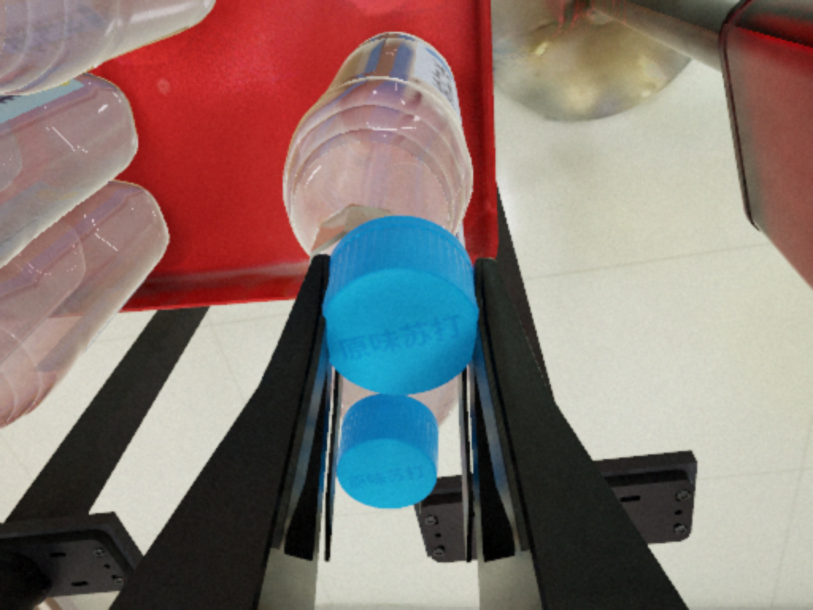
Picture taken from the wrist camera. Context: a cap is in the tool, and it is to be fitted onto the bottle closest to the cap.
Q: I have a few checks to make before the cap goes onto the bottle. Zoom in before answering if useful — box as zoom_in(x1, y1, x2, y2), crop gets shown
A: zoom_in(200, 30, 560, 390)
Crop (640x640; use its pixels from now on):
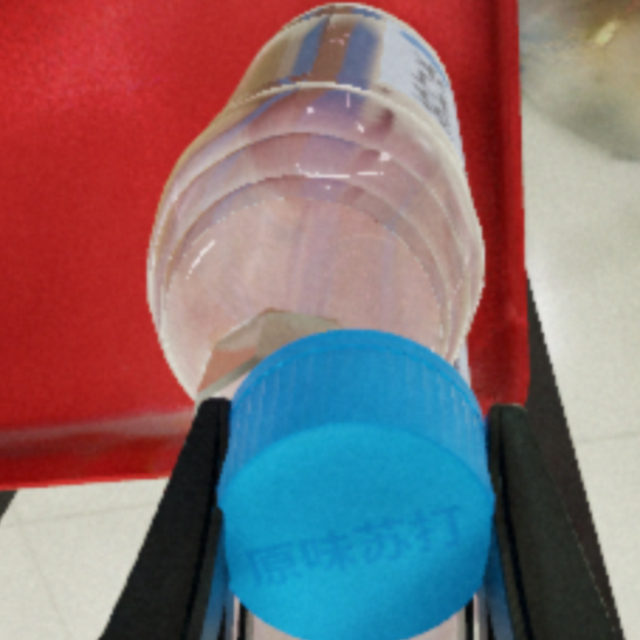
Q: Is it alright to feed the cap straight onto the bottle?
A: Not yet. Tilt the cap's tail end 3° left and 2° toward the camera, pivoting on its leading end. Move the cap 9.3 mm left and 9.4 mm away from the camera. Then slide it straight on.
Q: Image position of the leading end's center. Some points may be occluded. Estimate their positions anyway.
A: [353, 447]
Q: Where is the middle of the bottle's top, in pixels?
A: [280, 441]
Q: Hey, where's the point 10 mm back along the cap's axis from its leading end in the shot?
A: [354, 495]
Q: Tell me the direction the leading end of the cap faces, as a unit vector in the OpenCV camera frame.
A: [-0.02, -0.57, 0.82]
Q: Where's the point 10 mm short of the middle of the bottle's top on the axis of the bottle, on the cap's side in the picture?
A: [272, 480]
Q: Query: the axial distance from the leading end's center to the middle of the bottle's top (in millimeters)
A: 14.9
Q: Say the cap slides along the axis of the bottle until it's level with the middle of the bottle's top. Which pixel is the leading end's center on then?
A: [358, 391]
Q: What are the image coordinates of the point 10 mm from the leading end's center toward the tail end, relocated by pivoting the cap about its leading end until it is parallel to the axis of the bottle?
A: [350, 492]
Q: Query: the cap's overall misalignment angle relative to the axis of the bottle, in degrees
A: 4
